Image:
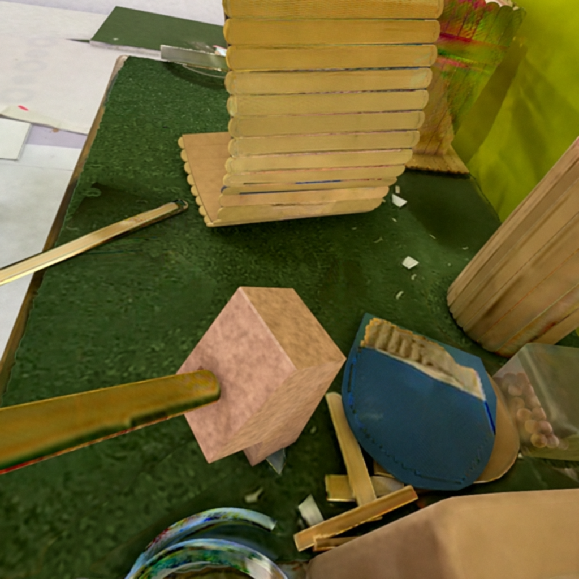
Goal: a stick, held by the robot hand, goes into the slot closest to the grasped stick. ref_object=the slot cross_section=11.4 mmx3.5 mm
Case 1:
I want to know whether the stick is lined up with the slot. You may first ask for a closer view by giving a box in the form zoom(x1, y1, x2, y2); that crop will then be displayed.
zoom(60, 300, 270, 510)
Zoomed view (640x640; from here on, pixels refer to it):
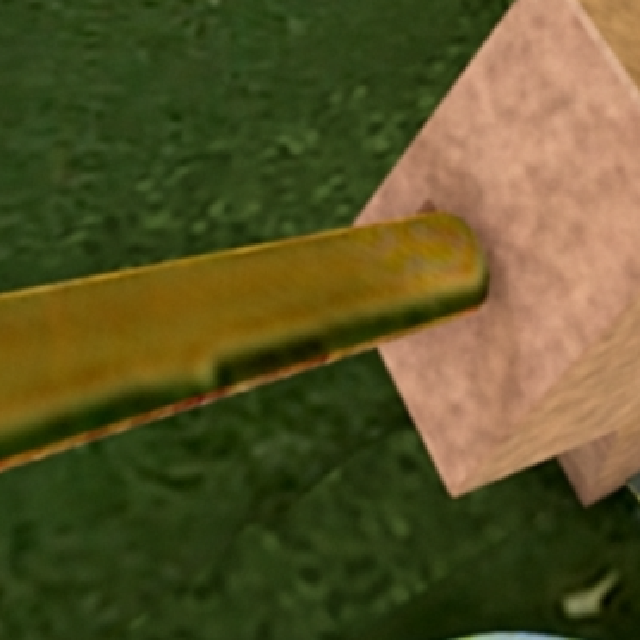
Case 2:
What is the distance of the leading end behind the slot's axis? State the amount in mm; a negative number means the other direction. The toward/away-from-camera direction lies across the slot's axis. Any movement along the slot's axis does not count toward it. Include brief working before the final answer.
Leading end at (480,255), slot at (445,252)
Gap along the axis ≈ 2.7 mm
Pushed straight in, it lands at (501,251)
Its miss has a component of 55.0 px toward the viewer
Scale that way ≈ 6.76 px/mm
Offset = 55.0 / 6.76 = 8.1 mm
Final answer: -8.1
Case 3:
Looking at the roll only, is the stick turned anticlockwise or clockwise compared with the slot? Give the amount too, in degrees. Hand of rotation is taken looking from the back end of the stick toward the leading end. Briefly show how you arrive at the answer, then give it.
Across its leading end, its midline runs from (467,220) to (493,291)
Matched to the slot, that would run from (459,226) to (500,286)
So it's rolled about 17° clockwise
Final answer: 17° clockwise
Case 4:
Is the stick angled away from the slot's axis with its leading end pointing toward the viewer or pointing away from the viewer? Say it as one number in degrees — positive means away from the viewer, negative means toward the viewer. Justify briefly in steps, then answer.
If it were straight, the stick would be seen about 50° from end-on
It's seen about 36° from end-on
Its back end leans 50 - 36 = 14° toward the viewer, so its leading end points away from the viewer
Final answer: +14
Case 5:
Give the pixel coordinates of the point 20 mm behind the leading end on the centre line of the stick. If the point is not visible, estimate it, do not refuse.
(331,294)
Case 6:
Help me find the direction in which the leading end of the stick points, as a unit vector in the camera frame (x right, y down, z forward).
[0.42, 0.06, 0.90]
